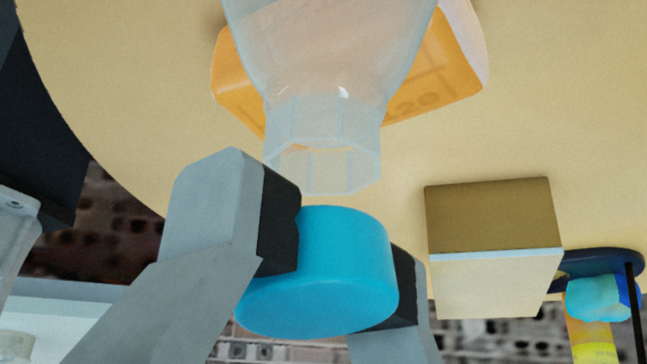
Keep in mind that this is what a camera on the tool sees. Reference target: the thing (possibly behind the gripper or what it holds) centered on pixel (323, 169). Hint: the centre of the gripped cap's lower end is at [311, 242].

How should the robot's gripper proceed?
Swing the gripped cap's rear end 6° left and 5° away from the camera, pivoting on its leading end. Move the gripped cap 0.002 m right and 0.004 m toward the camera. Then guide it straight on.
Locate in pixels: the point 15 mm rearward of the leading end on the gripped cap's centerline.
[317, 314]
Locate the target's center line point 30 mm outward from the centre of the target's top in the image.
[318, 311]
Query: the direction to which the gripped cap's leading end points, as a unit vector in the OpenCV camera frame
[-0.09, -0.83, 0.56]
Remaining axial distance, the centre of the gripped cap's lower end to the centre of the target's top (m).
0.015 m
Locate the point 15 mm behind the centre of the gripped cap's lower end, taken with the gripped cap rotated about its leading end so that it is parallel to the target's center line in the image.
[308, 317]
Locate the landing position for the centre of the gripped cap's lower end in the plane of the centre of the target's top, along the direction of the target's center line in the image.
[314, 177]
